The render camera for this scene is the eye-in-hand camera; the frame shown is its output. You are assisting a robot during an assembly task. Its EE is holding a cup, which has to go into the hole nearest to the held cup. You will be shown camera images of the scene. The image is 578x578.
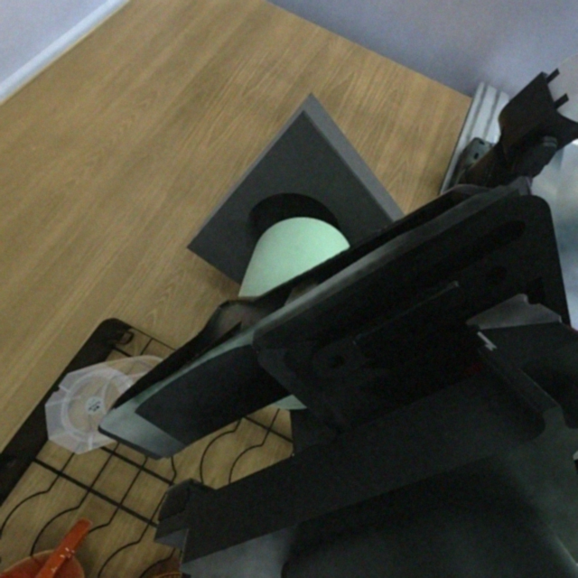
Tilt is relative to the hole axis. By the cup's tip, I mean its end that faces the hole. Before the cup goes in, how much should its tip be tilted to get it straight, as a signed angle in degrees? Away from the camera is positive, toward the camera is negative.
-9°
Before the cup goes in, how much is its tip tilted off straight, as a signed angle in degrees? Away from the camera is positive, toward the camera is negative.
+9°
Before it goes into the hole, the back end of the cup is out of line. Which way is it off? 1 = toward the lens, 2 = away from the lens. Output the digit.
1
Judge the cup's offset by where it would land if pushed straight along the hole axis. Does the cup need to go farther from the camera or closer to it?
Closer to the camera, by 5.8 mm.
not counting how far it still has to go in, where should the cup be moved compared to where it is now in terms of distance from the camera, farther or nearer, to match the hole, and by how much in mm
nearer, 5.8 mm
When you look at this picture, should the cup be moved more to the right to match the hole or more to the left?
left
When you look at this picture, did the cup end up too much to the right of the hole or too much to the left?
right
